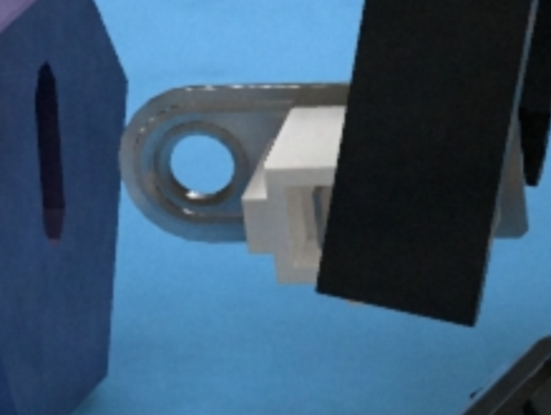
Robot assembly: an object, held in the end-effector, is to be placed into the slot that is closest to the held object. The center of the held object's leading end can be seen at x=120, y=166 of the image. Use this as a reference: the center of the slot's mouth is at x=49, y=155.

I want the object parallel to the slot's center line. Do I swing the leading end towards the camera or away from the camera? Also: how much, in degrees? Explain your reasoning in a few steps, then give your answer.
If it were straight, the object would be seen about 67° from end-on
It's seen about 76° from end-on
Its tail end leans 76 - 67 = 9° away from the camera, so its leading end points towards the camera
Answer: Away, 9 deg

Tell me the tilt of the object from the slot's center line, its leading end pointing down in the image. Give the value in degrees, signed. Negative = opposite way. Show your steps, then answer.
Leading end at x=120, y=166
30 mm back along its center line: x=413, y=160
If it were straight, that would be at x=399, y=198
The difference has a component of 39.6 px up in the image
At about 10.1 px/mm, that's 39.6 / 10.1 = 3.9 mm
Its tail end leans asin(3.9 / 30) = 7° that way, so its leading end points down in the image
Answer: +7
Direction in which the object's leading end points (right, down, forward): [-0.98, 0.02, 0.20]
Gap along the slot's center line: 7.8 mm
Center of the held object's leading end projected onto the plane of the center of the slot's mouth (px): x=49, y=157
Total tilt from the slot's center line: 11 deg
